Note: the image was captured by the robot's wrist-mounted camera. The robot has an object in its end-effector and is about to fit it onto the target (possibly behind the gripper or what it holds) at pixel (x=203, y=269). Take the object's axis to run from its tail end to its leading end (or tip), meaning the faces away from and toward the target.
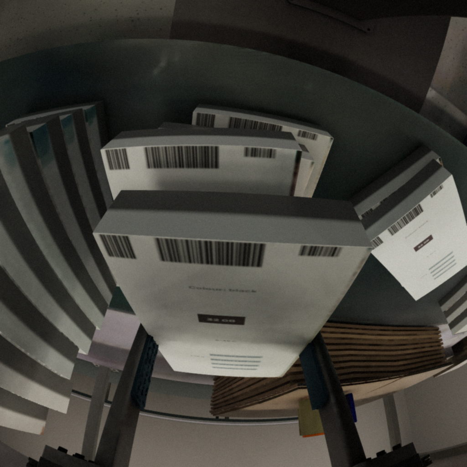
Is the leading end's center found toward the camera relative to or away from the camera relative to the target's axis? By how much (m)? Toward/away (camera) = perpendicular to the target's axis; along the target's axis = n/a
0.0087 m away

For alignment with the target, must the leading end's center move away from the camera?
No

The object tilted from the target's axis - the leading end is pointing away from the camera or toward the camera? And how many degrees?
1° toward

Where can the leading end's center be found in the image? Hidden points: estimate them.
(230, 305)

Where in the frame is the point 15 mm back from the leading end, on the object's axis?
(229, 328)

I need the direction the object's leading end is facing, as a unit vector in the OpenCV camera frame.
[0.05, -0.68, 0.73]

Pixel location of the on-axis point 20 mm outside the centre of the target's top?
(200, 297)

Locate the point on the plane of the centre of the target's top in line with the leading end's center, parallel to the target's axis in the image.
(231, 280)

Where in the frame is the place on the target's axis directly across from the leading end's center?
(200, 294)

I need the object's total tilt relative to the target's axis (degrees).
2
